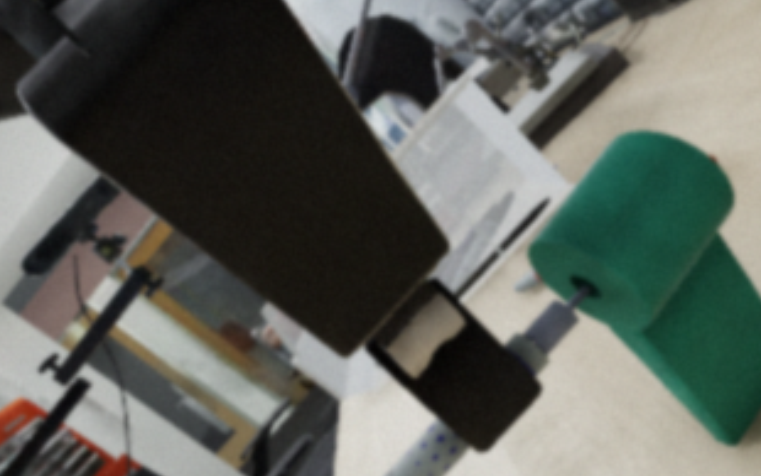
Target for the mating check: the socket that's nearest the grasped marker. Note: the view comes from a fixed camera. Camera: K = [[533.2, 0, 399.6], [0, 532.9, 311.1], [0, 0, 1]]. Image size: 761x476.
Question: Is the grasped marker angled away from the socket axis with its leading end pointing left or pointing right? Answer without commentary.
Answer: right
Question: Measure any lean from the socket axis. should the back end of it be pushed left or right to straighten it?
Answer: right
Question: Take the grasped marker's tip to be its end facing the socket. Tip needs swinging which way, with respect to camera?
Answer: Away from the camera.
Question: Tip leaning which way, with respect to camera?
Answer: Toward the camera.
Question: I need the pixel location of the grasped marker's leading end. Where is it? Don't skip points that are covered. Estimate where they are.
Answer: (588,286)
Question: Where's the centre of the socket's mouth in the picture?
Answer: (585,287)
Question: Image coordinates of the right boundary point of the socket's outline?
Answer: (600,297)
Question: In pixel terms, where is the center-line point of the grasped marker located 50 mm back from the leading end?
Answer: (453,433)
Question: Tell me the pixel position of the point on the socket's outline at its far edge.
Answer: (581,292)
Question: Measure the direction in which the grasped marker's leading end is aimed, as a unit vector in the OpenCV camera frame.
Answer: [0.68, -0.73, 0.04]
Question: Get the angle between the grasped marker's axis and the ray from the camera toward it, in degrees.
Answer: 73 degrees
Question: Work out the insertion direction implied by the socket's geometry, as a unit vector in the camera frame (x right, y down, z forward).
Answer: [0.62, -0.77, 0.14]
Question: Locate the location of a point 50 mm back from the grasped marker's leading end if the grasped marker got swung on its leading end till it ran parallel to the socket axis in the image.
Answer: (468,446)
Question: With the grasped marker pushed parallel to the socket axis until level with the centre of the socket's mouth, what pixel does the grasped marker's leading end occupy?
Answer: (588,286)
